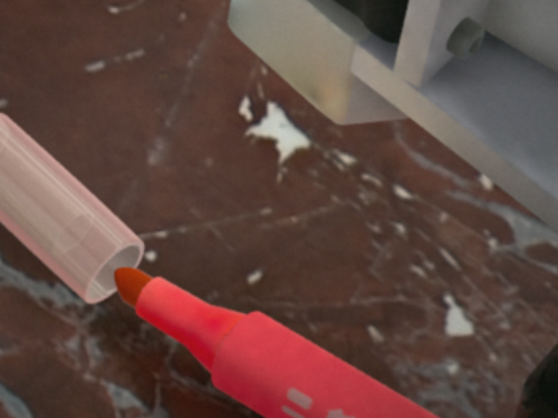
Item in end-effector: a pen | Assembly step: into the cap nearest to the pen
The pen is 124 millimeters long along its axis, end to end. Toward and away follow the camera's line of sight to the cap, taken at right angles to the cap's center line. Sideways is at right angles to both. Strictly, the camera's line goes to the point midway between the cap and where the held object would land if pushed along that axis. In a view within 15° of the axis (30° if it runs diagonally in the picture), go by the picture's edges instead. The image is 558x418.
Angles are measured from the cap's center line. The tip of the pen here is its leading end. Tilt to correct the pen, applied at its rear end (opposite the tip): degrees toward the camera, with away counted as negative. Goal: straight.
-5°

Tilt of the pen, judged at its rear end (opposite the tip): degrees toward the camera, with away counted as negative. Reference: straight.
5°

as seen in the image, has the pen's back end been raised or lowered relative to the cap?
it's been raised.

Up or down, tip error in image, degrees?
Down 11°
